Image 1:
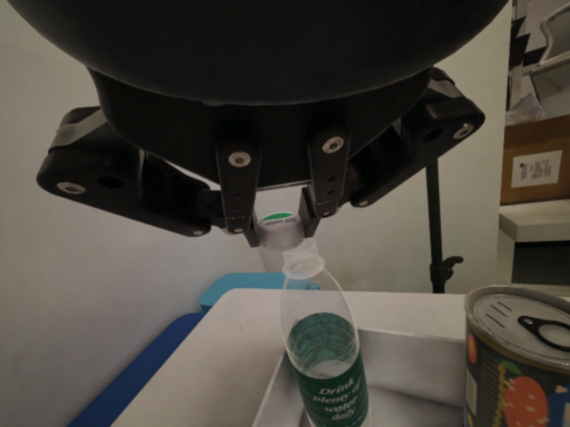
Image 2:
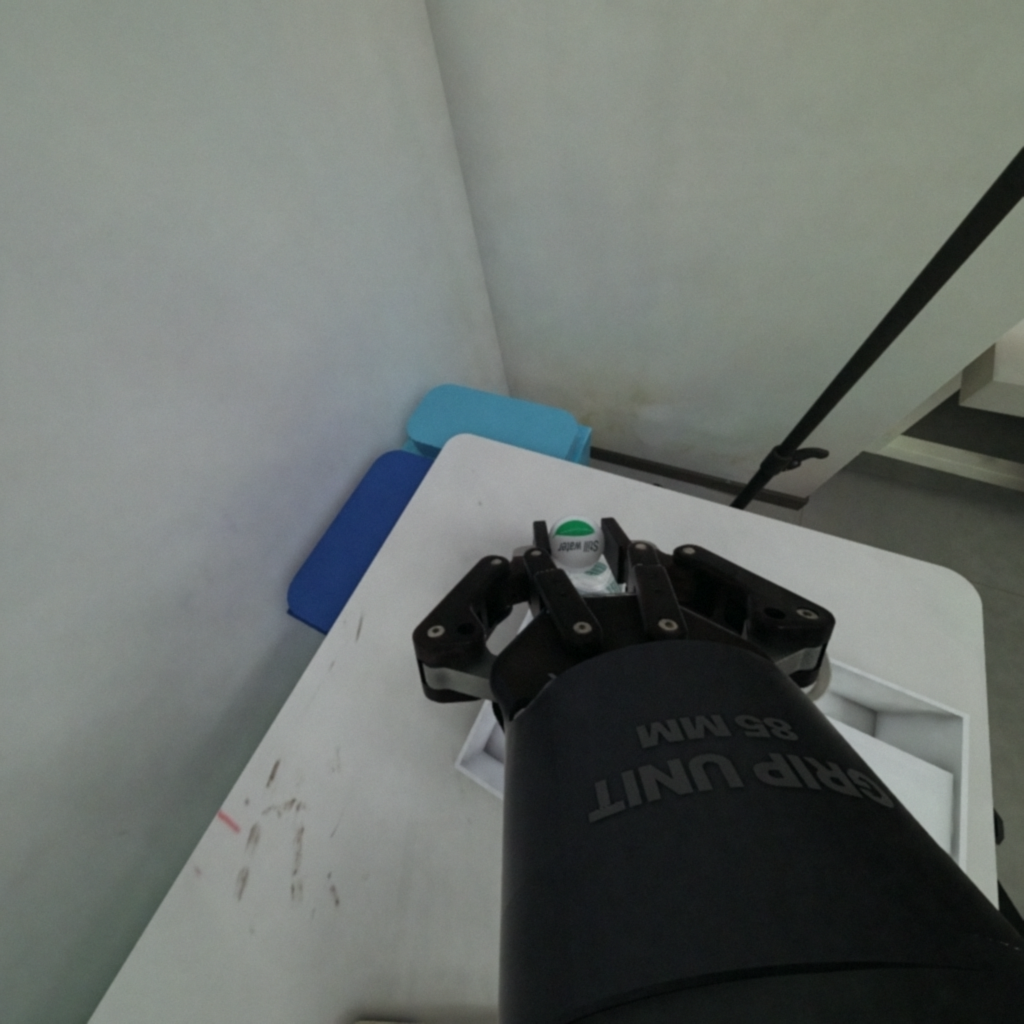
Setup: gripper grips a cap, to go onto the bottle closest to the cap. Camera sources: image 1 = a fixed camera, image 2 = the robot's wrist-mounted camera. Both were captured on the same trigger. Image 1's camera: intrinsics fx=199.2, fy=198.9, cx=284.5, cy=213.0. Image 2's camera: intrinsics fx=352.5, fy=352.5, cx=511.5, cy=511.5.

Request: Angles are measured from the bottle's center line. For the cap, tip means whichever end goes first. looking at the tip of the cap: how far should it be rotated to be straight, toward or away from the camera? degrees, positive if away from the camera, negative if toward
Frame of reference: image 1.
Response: -7°

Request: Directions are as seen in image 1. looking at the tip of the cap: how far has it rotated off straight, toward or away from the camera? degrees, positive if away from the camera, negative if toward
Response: +7°

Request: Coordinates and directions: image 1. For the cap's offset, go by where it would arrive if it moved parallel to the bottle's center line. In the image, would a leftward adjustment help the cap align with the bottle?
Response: No

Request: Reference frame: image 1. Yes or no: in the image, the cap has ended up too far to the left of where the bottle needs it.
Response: Yes

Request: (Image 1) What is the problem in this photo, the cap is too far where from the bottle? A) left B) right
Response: A

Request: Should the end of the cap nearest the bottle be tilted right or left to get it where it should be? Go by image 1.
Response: right

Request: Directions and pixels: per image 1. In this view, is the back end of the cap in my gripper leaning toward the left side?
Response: No

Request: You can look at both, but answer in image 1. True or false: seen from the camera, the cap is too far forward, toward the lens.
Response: False
